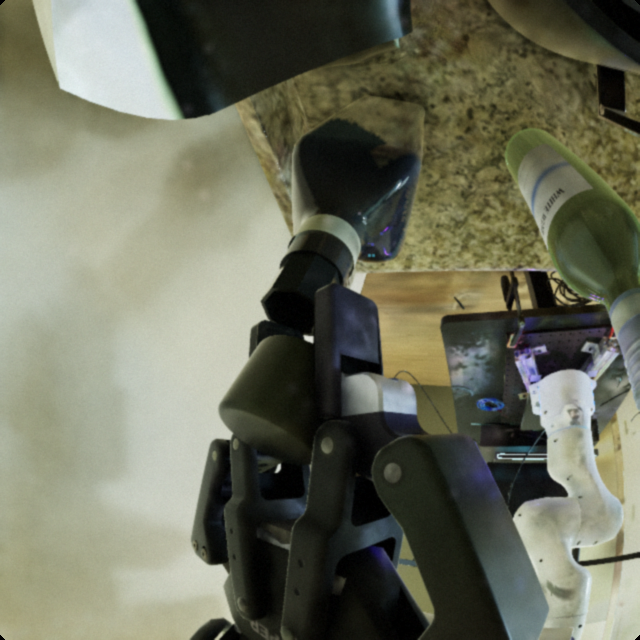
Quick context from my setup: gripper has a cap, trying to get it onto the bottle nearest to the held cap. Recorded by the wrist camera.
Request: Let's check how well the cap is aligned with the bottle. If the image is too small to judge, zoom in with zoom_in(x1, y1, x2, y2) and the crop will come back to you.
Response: zoom_in(190, 250, 450, 510)
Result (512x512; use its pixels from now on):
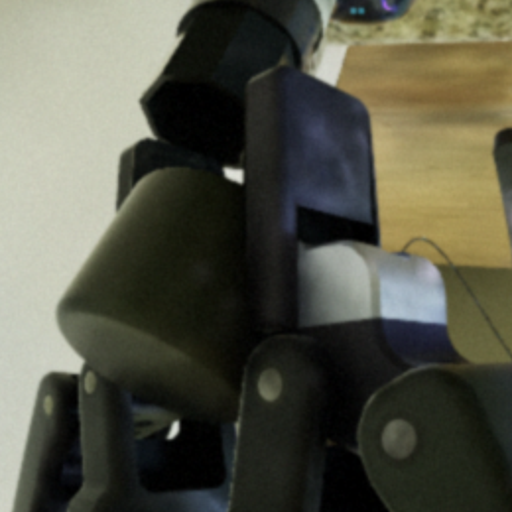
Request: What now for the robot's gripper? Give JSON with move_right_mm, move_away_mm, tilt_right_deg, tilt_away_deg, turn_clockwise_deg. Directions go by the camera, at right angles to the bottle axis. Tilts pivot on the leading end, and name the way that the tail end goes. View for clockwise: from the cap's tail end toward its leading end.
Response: {"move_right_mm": -11.1, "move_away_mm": 5.7, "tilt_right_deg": 5, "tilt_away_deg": 3, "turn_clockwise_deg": 0}
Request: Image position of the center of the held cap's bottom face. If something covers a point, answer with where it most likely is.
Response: (220, 238)
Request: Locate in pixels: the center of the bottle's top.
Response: (202, 125)
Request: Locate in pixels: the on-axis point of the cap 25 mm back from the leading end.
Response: (150, 368)
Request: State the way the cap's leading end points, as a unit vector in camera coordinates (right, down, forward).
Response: [0.36, -0.65, 0.67]
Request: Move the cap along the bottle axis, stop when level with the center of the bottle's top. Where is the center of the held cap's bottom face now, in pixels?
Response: (263, 132)
